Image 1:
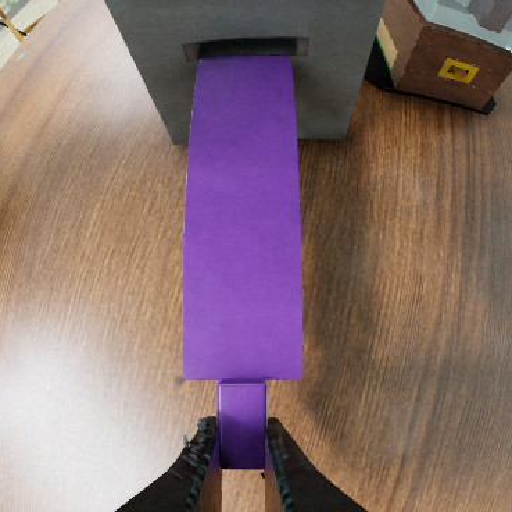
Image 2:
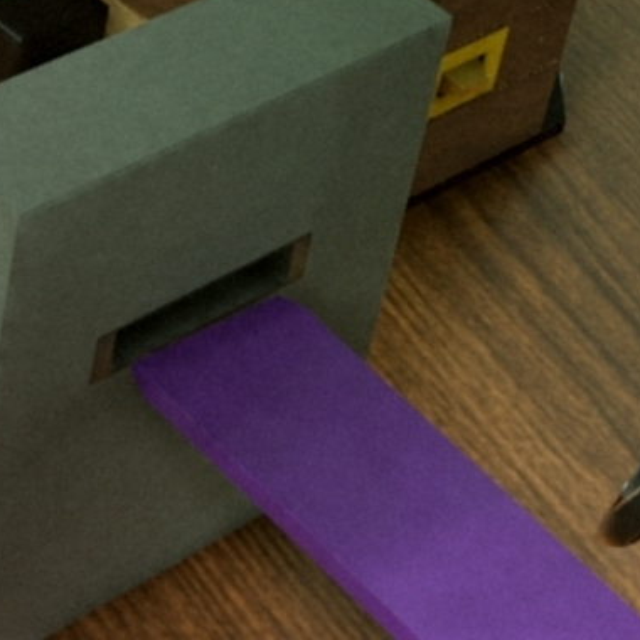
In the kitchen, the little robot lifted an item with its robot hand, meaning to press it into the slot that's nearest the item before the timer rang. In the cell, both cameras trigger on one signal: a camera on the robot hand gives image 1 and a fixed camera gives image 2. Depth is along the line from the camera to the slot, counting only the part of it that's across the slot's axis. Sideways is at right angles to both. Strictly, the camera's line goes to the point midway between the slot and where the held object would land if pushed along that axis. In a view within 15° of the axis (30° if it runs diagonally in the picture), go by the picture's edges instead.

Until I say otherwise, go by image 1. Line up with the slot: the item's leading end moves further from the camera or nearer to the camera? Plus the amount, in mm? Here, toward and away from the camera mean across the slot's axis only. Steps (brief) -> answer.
Image 1: leading end at (244, 56), slot at (245, 47)
Image 2: leading end at (205, 331), slot at (203, 306)
Let g be the gap along the axis, d the offset away from image 1's camera, and s the offset to the right in image 1
s ≈ -0.1 mm
In image 1 it looks 3.9 mm out along the axis: 0.58 g + 0.81 d = 3.9
In image 2 it looks 2.6 mm out along the axis: 0.88 g + 0.32 d + 0.36 s = 2.6
Solving: g = 1.7 mm, d = 3.6 mm
So: nearer, 3.6 mm

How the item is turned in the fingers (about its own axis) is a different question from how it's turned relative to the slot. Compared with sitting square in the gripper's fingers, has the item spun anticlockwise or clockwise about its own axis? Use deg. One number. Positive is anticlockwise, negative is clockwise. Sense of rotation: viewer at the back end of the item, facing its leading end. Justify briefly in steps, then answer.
Across its leading end, its midline runs from (201, 59) to (288, 57)
Square in the fingers, that would run from (201, 58) to (288, 58)
So it's rolled about 1° anticlockwise
So: +1

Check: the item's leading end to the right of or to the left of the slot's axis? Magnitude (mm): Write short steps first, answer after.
Leading end at (244, 56), slot at (245, 47)
Gap along the axis ≈ 1.7 mm
Pushed straight in, it lands at (244, 54)
Its miss has a component of 0.4 px to the left
Scale that way ≈ 2.7 px/mm
Offset = 0.4 / 2.7 = 0.1 mm
So: left, 0.1 mm

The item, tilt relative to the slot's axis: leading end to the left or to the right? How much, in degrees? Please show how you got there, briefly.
Leading end at (244, 56)
50 mm back along its center line: (242, 162)
If it were straight, that would be at (241, 155)
The difference has a component of 1.1 px to the right
At about 3.31 px/mm, that's 1.1 / 3.31 = 0.3 mm
Its back end leans asin(0.3 / 50) = 0° that way
So: 0°

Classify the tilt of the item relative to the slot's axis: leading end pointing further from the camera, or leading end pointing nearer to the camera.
nearer

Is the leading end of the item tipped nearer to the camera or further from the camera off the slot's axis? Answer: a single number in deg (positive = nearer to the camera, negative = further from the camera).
+5

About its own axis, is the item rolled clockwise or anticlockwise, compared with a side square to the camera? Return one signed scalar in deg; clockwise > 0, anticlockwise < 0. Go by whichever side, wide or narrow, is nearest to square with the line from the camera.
-3

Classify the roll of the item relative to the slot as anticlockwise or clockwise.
clockwise

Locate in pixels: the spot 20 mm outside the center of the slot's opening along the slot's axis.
(244, 78)

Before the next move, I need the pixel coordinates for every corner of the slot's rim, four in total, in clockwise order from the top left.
(192, 44), (298, 38), (297, 54), (196, 59)

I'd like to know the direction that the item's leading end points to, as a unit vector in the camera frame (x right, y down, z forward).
[0.00, -1.00, -0.02]

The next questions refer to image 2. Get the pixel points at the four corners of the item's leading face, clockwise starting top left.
(131, 360), (279, 291), (275, 302), (127, 372)

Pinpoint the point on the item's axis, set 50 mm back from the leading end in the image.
(425, 538)

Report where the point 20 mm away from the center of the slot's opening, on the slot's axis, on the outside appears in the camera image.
(292, 379)

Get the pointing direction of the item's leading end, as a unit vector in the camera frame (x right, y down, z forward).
[-0.69, -0.60, 0.40]

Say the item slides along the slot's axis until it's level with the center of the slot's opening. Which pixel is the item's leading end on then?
(197, 325)
